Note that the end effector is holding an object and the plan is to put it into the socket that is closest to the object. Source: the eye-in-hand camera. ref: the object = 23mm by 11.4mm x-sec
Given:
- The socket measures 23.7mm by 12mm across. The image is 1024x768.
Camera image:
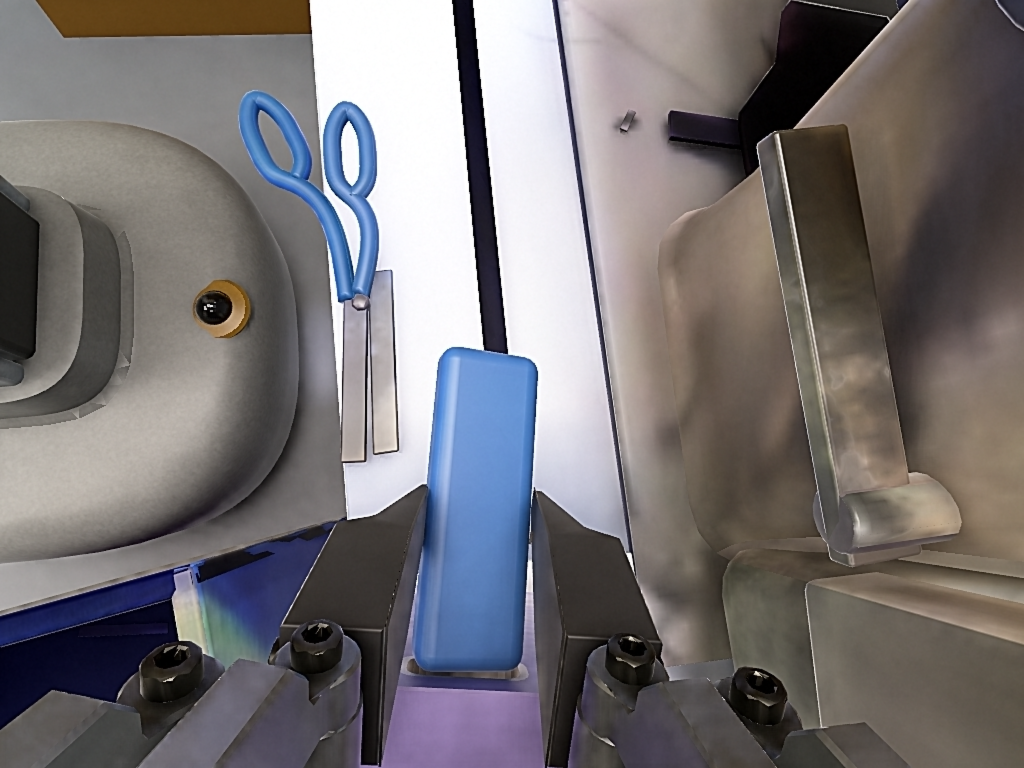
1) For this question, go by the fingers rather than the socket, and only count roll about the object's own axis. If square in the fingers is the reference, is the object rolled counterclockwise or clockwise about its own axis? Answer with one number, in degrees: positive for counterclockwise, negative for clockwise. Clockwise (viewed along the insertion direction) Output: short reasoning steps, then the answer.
Across its leading end, its midline runs from (416, 670) to (514, 668)
Square in the fingers, that would run from (415, 666) to (516, 671)
So it's rolled about 13° counterclockwise
So: 13
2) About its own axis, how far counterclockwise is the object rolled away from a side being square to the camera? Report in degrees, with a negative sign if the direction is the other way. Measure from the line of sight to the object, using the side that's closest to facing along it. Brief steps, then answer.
Across its leading end, its midline runs from (416, 670) to (514, 668)
Square to the camera, that would run from (415, 666) to (516, 671)
So it's rolled about 14° counterclockwise
So: 14
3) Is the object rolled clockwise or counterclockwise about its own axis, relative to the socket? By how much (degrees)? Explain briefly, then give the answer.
Across its leading end, its midline runs from (416, 670) to (514, 668)
Matched to the socket, that would run from (415, 667) to (516, 671)
So it's rolled about 12° counterclockwise
So: counterclockwise, 12°
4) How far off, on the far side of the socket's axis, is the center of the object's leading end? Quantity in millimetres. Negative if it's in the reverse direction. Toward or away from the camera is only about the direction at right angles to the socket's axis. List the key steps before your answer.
Leading end at (466, 669), socket at (463, 667)
Gap along the axis ≈ 0.3 mm
Pushed straight in, it lands at (466, 670)
Its miss has a component of 3.0 px towards the camera
Scale that way ≈ 1.53 px/mm
Offset = 3.0 / 1.53 = 2.0 mm
So: -2.0
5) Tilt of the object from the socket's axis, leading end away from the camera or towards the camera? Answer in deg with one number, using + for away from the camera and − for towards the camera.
-1
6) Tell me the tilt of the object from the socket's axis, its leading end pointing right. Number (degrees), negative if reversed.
0
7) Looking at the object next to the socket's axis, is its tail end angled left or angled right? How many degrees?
0°
